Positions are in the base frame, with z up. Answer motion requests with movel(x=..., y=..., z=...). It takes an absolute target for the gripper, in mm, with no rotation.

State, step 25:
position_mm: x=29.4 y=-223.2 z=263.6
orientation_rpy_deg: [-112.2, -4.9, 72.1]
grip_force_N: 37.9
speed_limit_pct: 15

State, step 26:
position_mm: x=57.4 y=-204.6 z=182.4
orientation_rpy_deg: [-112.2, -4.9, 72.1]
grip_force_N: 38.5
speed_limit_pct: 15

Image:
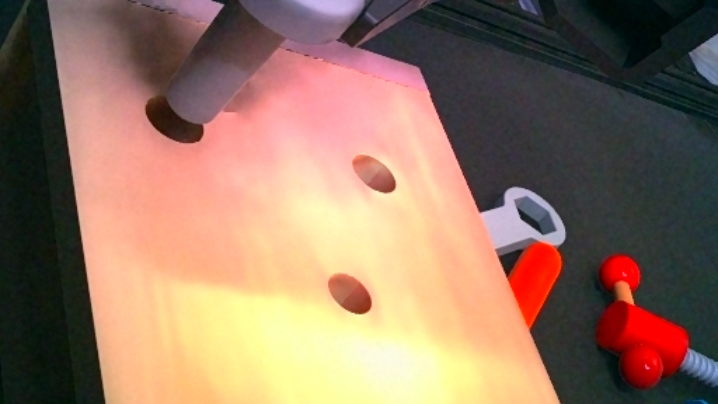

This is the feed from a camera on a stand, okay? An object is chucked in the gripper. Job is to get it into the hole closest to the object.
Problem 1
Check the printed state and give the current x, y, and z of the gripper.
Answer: x=57.4 y=-204.6 z=182.4
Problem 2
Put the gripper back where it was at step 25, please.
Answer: movel(x=29.4, y=-223.2, z=263.6)
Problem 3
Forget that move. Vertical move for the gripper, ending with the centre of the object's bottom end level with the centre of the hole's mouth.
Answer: movel(x=57.4, y=-204.6, z=175.2)
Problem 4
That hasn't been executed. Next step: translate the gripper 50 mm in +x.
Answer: movel(x=107.4, y=-204.6, z=182.4)
